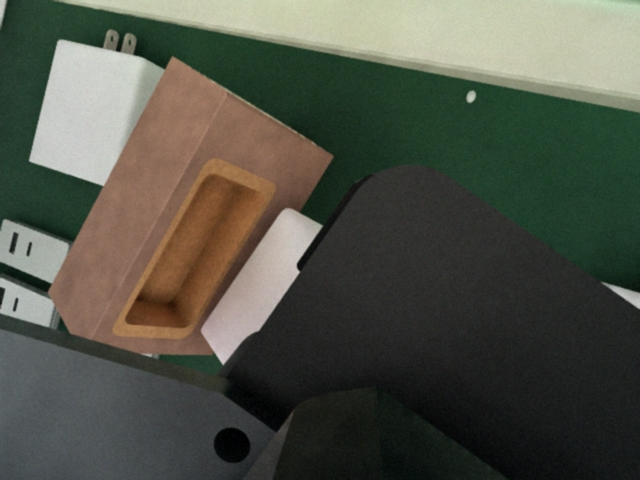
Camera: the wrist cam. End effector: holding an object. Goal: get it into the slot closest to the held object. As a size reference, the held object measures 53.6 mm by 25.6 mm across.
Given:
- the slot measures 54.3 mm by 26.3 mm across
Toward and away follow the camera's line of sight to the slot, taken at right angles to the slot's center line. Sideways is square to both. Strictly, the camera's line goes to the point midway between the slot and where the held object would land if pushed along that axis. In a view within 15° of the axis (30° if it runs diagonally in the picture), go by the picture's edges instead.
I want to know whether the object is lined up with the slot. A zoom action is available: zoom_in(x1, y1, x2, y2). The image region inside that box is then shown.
zoom_in(80, 100, 420, 440)
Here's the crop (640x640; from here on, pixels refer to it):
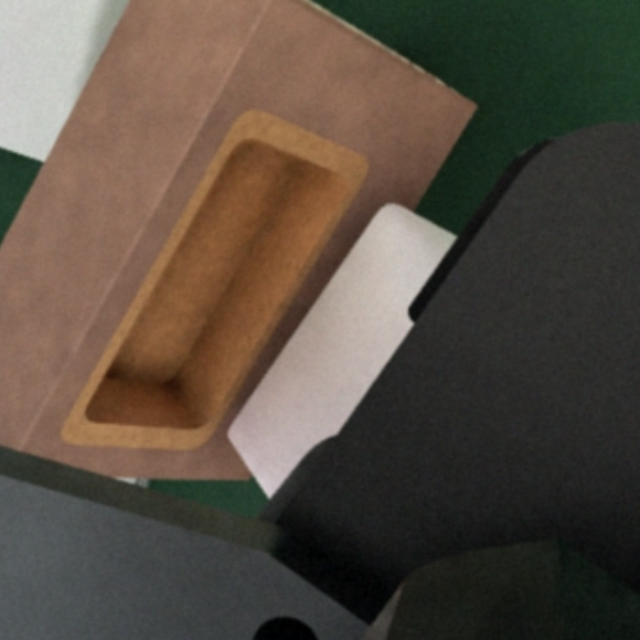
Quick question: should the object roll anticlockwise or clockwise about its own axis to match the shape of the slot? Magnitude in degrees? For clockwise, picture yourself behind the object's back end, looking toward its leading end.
Anticlockwise, 4°
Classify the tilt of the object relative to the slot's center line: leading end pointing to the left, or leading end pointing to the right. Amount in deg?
Right, 3°
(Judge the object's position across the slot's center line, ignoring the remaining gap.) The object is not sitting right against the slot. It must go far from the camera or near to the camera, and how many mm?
Near to the camera, by 26.2 mm.
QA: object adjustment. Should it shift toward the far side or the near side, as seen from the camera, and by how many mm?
Near side, 26.2 mm
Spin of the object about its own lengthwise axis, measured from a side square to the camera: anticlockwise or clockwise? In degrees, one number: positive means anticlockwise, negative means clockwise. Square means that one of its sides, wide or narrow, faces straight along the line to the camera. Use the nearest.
20
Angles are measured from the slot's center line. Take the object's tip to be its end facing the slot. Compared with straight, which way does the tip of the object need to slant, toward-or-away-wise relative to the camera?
Toward the camera
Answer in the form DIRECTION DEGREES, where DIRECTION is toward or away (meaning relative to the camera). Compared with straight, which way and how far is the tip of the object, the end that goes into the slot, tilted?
away 5
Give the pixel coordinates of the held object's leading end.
(349, 337)
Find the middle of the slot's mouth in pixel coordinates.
(221, 296)
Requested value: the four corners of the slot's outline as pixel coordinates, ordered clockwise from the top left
(241, 133), (354, 179), (204, 430), (77, 421)
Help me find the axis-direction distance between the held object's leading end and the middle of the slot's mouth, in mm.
5.2 mm
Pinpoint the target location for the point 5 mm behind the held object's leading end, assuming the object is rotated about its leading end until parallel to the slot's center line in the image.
(364, 352)
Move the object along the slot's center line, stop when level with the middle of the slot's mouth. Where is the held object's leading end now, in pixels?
(334, 322)
